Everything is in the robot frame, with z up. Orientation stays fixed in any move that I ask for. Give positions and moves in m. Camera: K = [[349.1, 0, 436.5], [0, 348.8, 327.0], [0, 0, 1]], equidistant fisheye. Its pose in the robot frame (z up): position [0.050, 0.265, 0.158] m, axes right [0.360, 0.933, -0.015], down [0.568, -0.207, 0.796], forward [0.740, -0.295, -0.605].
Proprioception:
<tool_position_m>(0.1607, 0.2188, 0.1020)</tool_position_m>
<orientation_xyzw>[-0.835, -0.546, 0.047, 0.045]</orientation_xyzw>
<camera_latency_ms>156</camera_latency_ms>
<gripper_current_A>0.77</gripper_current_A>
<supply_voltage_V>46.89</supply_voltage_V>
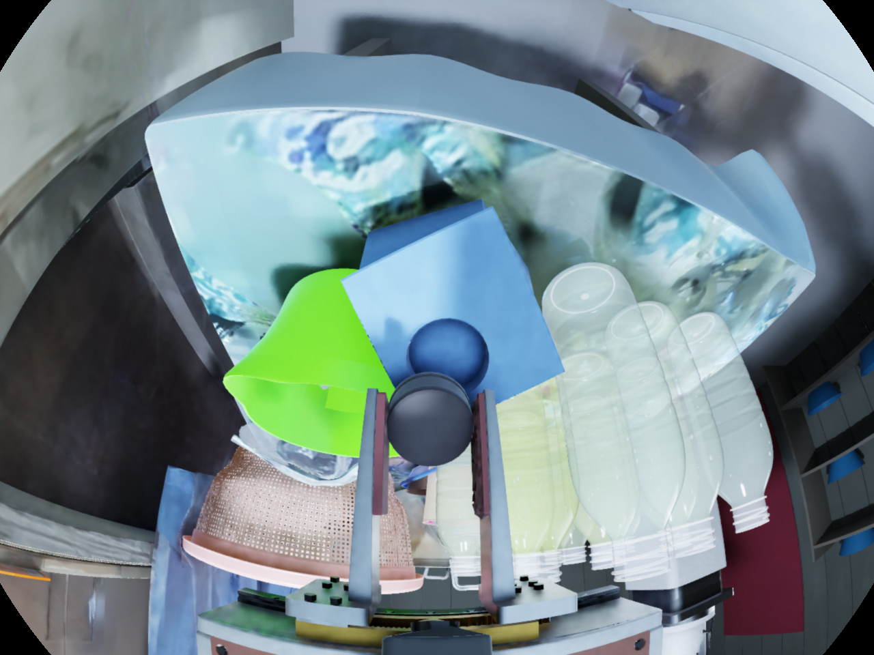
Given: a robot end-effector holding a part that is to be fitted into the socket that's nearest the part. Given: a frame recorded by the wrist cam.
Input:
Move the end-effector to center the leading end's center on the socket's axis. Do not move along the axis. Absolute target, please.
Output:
(0.1496, 0.2308, 0.0877)

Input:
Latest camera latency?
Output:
156 ms
